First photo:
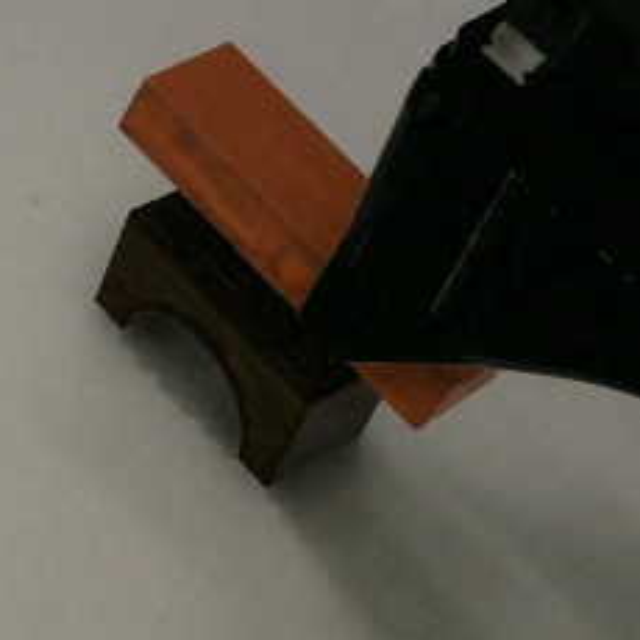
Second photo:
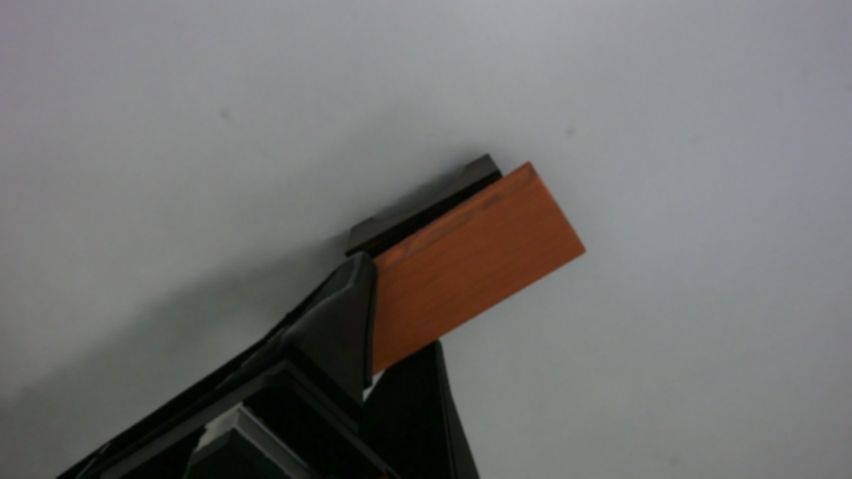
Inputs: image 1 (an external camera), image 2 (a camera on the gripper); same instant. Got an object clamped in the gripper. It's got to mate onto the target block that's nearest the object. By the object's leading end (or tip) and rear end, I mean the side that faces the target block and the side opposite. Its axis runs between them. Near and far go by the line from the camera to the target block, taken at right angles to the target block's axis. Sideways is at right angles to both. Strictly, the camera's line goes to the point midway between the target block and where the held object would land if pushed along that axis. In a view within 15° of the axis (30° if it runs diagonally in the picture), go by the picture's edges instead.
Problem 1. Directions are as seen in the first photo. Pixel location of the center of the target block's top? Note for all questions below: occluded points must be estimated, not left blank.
(268, 281)
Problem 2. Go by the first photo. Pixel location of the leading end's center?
(302, 254)
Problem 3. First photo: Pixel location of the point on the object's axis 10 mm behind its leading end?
(326, 221)
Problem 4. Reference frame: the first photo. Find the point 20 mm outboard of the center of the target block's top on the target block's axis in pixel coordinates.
(299, 215)
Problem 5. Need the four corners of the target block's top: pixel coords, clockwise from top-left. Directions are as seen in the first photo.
(126, 209), (228, 164), (411, 353), (310, 407)
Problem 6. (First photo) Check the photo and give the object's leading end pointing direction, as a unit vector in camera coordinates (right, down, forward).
[-0.37, 0.57, 0.73]
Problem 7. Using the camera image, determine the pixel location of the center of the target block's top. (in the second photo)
(441, 248)
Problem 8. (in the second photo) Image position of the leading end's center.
(433, 269)
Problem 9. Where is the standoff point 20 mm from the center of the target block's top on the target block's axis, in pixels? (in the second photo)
(445, 269)
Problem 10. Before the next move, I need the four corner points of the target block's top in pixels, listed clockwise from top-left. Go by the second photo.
(342, 253), (500, 168), (539, 243), (386, 323)
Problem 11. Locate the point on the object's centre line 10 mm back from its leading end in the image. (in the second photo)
(435, 285)
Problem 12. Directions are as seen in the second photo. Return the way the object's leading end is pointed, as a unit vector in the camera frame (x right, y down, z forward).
[-0.04, -0.46, 0.89]
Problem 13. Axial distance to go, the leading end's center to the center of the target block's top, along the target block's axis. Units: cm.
1.21 cm
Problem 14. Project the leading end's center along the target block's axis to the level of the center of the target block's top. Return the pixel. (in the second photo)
(431, 256)
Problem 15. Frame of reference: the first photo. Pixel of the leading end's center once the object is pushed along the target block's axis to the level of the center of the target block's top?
(283, 293)
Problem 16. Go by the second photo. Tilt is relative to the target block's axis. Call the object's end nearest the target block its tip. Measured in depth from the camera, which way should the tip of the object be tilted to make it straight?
Away from the camera
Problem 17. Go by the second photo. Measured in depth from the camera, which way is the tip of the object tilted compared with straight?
Toward the camera
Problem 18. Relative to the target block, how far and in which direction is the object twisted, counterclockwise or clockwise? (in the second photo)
It's twisted 6° counterclockwise.
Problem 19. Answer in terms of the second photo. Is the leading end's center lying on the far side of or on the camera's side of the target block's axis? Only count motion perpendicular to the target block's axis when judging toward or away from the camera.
far side
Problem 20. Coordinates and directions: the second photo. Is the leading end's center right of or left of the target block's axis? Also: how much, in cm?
left, 0.36 cm
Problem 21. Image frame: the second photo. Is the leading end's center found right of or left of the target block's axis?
left
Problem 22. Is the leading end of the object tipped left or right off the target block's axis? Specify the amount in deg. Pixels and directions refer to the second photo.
right, 1°
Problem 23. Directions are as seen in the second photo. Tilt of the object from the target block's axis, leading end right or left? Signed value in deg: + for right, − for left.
1
